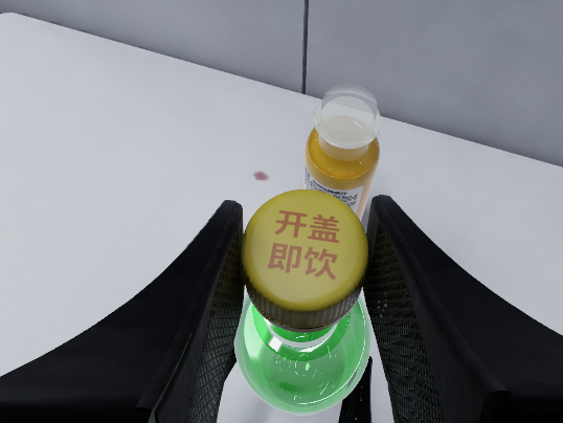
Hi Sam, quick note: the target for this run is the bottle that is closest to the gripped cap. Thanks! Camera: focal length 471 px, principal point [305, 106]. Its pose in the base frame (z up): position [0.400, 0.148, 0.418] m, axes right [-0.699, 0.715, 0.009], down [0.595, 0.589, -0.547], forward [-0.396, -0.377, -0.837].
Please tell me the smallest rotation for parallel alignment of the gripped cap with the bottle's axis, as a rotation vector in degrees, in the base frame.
[-4, 5, 0]

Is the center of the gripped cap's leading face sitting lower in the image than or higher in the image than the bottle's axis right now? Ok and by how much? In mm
0.4 mm higher

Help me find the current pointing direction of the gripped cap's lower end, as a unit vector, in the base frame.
[0.09, 0.07, -0.99]

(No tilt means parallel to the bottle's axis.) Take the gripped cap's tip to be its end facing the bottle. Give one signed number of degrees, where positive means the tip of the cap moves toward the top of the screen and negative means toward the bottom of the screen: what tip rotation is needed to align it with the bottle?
6

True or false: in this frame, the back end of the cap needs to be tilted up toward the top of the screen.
False

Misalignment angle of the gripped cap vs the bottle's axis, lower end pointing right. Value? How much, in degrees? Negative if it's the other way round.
-1

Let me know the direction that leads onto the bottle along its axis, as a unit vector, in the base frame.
[0.00, 0.00, -1.00]

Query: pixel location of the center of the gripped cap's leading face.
[303, 269]

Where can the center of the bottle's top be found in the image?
[301, 295]

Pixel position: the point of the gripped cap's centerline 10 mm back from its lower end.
[304, 254]

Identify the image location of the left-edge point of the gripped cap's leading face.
[244, 269]

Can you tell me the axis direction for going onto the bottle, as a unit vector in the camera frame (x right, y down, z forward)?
[-0.01, 0.55, 0.84]

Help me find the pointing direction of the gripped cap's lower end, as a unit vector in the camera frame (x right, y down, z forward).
[-0.02, 0.64, 0.77]

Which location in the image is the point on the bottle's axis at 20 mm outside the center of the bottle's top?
[301, 280]

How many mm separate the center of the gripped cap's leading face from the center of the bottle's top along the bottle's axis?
Unclear when looking along the axis: about 17 to 34 mm. A look from the side would settle it.

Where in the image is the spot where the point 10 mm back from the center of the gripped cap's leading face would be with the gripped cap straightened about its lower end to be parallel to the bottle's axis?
[304, 258]

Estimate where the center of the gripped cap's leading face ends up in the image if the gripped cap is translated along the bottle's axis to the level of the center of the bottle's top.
[303, 294]

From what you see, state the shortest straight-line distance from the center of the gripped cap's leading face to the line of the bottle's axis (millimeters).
0.8

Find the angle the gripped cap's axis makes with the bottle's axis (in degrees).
6
